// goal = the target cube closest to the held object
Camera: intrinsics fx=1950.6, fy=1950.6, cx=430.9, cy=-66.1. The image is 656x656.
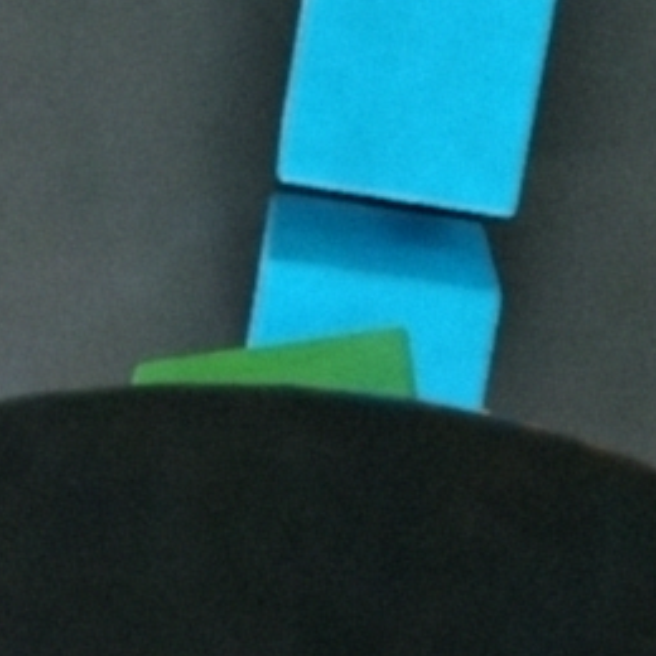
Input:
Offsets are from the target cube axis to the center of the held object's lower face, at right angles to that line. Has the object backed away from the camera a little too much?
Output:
No
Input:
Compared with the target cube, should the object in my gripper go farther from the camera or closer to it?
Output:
It should go farther from the camera.
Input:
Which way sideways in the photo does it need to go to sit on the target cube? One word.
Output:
right
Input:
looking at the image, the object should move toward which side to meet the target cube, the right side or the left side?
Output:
the right side
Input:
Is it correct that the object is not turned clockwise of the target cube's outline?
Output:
Yes
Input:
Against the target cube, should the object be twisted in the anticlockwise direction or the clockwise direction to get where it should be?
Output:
clockwise
